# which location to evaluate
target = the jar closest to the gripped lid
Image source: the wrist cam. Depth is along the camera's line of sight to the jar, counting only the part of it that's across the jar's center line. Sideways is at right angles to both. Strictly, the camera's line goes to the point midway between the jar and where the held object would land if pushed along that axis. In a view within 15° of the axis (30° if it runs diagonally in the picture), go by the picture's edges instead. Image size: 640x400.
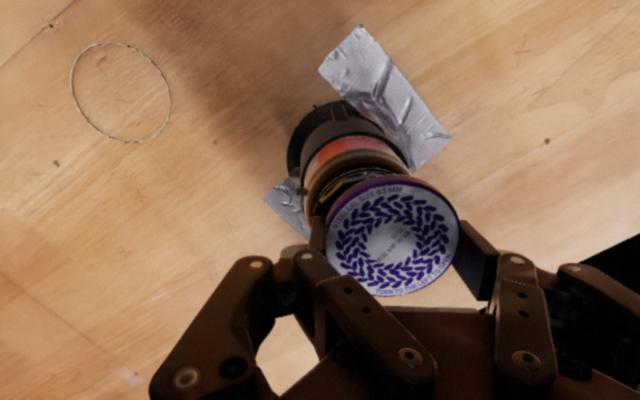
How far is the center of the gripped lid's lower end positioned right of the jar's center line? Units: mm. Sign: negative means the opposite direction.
7.8
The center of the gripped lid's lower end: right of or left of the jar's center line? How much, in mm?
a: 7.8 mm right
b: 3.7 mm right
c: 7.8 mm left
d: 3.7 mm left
a
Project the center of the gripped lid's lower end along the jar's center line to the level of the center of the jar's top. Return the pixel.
x=385, y=229
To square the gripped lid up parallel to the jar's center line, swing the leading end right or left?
Left
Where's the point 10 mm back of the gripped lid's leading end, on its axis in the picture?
x=391, y=245
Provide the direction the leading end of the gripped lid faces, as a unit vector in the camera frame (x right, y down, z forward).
[0.01, -0.44, 0.90]
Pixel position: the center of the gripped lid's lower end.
x=387, y=234
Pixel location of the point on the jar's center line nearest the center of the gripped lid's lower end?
x=371, y=235
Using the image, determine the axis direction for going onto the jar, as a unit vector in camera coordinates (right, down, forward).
[-0.02, -0.39, 0.92]
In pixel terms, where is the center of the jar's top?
x=369, y=230
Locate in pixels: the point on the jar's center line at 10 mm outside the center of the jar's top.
x=373, y=240
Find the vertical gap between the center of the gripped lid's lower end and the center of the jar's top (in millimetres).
5.3 mm
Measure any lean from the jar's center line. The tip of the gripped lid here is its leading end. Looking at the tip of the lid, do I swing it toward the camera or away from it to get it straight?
Away
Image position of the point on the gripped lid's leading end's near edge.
x=366, y=178
